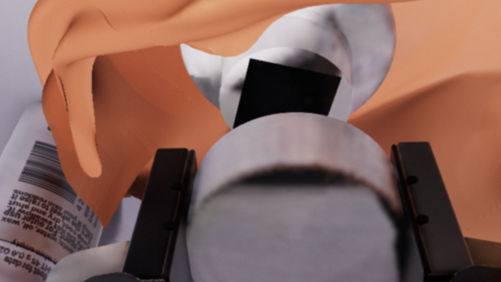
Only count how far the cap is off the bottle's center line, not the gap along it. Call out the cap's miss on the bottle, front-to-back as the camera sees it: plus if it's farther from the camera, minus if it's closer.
-3.1 mm
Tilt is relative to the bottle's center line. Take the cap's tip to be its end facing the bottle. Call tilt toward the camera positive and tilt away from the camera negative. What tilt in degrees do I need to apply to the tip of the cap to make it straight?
+7°
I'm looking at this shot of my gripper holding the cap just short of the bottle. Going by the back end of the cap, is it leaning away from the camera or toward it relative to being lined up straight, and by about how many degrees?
Toward the camera, 7°
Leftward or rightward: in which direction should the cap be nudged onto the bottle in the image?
Leftward
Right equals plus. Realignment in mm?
-2.7 mm
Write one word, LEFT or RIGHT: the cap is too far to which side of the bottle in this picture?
RIGHT
